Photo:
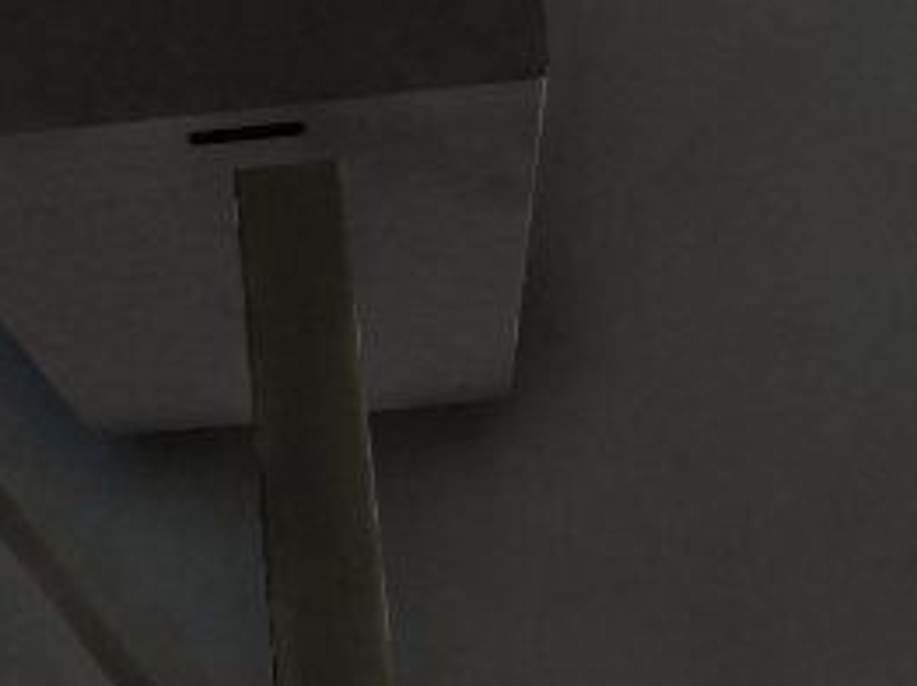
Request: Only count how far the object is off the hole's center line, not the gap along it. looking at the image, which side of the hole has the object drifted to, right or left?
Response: right
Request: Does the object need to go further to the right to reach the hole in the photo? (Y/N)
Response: N
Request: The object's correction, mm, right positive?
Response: -2 mm
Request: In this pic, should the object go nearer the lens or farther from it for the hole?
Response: Farther
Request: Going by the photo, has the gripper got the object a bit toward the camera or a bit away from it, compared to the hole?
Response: A bit toward the camera, 4 mm.
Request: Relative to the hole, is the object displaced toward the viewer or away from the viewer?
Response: Toward the viewer
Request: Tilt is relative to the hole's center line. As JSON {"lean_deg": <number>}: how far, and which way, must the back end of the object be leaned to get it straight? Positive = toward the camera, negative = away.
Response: {"lean_deg": -14}
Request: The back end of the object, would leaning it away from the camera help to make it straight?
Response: Yes
